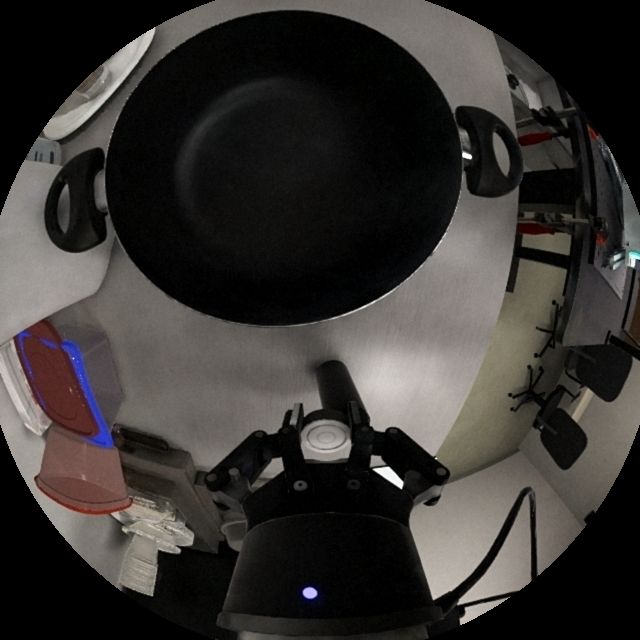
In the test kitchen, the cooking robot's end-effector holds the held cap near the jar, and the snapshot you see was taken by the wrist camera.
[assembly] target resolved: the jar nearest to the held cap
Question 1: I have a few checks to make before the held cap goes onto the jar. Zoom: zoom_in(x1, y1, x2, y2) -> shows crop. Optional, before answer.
zoom_in(230, 320, 400, 490)
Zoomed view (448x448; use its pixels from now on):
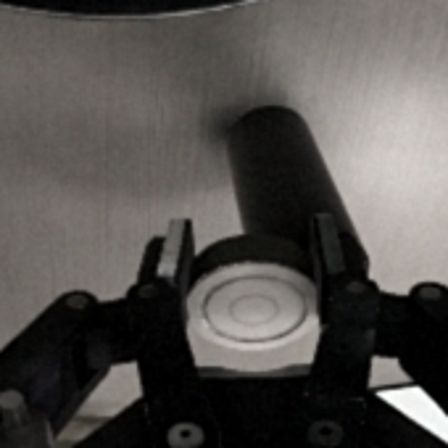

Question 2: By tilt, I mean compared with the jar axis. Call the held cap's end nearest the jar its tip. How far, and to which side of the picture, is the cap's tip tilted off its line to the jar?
7° to the right

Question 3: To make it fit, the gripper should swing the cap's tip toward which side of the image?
Left

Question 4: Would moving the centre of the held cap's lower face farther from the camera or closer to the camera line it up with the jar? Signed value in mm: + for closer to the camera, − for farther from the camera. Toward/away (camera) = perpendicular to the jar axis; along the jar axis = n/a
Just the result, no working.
-19

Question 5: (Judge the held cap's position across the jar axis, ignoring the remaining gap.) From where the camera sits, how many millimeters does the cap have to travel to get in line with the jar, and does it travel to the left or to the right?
19 mm, to the right

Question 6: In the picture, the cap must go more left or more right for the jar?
More right

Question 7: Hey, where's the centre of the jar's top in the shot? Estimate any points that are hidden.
[314, 279]

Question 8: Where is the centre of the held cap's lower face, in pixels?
[252, 280]

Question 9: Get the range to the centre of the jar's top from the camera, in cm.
21.7 cm

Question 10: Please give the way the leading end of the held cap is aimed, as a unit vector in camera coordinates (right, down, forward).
[-0.01, -0.36, 0.93]

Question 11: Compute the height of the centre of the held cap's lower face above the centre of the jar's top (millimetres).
10 mm

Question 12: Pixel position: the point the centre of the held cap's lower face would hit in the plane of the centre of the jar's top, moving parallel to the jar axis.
[248, 258]
